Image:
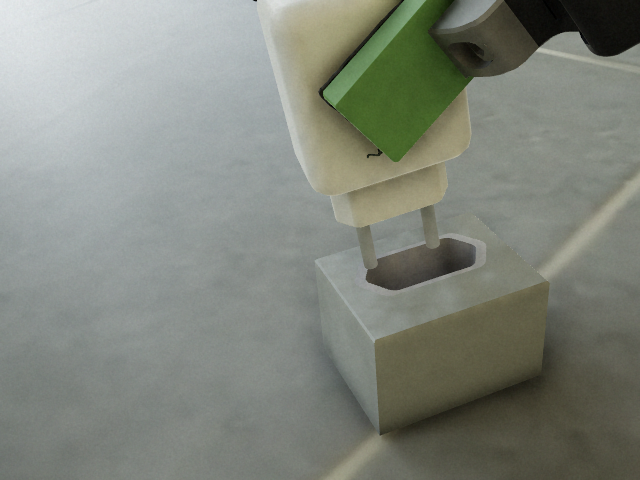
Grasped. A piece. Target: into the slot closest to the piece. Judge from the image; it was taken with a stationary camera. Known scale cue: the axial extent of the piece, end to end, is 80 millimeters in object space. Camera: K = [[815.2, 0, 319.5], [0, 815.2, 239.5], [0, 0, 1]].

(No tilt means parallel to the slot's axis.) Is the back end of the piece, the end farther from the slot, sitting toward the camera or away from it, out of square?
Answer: Toward the camera

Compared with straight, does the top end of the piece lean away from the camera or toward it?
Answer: toward

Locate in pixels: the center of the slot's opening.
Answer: (421, 263)

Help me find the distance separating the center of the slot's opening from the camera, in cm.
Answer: 22.9 cm

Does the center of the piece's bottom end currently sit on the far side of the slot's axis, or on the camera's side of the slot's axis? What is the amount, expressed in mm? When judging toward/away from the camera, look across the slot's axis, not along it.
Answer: 0 mm

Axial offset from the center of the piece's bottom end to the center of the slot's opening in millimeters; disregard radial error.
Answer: 3 mm

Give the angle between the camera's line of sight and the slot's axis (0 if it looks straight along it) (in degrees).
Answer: 54

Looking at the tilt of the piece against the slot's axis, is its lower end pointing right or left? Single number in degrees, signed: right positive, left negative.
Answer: 7

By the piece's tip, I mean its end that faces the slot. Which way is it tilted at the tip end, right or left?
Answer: right

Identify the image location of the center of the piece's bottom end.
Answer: (402, 254)

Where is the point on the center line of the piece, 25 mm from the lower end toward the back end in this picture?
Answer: (387, 179)

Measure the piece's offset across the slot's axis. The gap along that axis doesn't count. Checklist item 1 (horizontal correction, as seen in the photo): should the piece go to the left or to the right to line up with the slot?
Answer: Right

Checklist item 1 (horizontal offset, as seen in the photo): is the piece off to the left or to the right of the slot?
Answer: Left

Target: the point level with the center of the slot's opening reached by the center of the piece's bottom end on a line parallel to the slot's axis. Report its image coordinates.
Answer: (402, 262)

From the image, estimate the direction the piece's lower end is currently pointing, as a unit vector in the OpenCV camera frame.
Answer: [0.21, 0.79, 0.58]

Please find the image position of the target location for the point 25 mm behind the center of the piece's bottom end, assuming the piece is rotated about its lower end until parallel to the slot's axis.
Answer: (399, 176)
